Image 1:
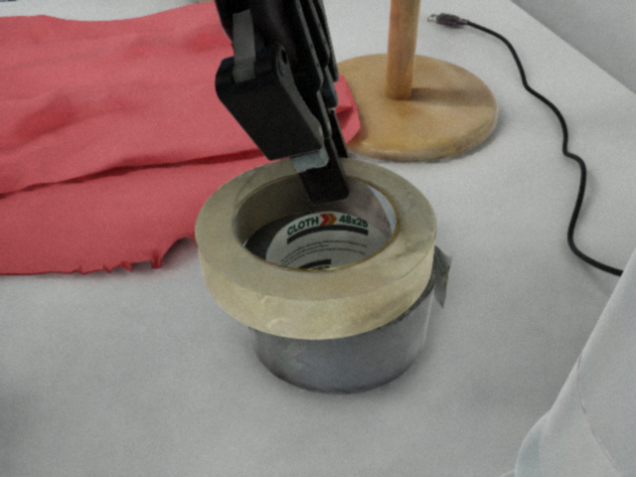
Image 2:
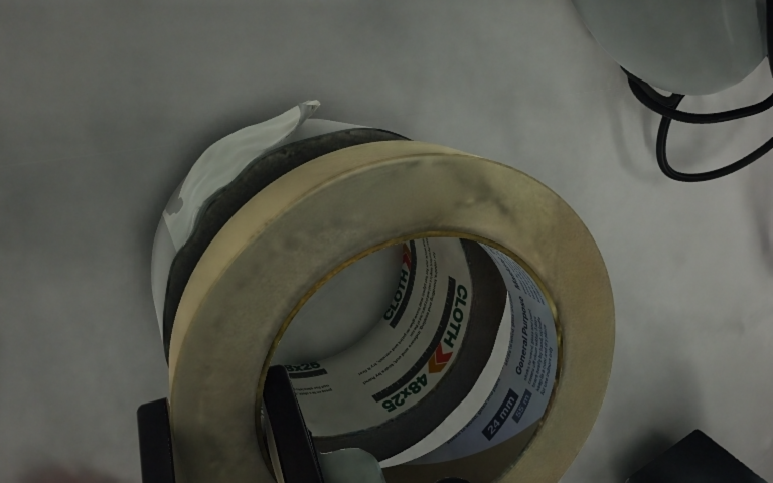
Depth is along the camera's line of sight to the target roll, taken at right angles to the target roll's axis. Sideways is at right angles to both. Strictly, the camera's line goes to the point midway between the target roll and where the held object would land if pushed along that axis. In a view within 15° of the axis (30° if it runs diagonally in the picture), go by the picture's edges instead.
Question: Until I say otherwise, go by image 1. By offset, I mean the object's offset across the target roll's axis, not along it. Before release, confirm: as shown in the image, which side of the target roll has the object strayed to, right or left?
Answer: Left
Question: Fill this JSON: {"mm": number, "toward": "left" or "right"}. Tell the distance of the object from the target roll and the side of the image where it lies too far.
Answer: {"mm": 11.0, "toward": "left"}
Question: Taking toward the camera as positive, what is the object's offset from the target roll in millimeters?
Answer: 4.9 mm
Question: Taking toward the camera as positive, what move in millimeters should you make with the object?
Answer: -4.9 mm
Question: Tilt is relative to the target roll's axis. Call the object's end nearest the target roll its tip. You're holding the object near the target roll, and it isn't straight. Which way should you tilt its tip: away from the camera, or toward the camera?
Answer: away
